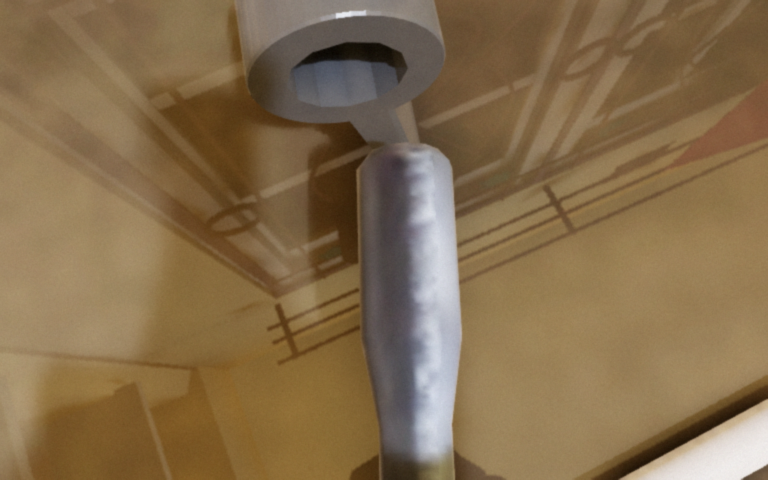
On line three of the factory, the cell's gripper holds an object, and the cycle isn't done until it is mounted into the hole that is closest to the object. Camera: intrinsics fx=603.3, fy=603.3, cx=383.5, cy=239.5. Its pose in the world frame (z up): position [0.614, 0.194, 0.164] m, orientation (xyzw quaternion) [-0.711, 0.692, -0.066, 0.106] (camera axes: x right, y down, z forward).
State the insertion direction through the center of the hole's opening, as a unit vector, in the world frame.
[0.98, 0.21, 0.00]
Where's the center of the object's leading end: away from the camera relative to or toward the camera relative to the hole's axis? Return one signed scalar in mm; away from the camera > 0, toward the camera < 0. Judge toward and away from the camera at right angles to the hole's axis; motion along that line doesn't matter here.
5.8
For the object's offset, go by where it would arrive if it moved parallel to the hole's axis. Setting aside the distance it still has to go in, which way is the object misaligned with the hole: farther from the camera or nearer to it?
Farther
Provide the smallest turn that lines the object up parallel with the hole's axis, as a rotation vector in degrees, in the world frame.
[0, 2, 8]
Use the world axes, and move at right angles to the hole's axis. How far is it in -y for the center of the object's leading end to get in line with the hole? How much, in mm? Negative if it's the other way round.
-7.0
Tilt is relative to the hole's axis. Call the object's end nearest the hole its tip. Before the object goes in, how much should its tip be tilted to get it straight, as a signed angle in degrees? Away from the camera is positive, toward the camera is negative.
+2°
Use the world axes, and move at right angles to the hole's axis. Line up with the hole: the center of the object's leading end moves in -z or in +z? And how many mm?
5.6 mm +z
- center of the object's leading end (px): (403, 155)
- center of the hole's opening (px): (347, 77)
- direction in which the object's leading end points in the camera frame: [-0.04, -0.98, 0.21]
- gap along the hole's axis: 14.0 mm
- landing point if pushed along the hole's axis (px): (389, 85)
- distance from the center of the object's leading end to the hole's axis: 9.1 mm
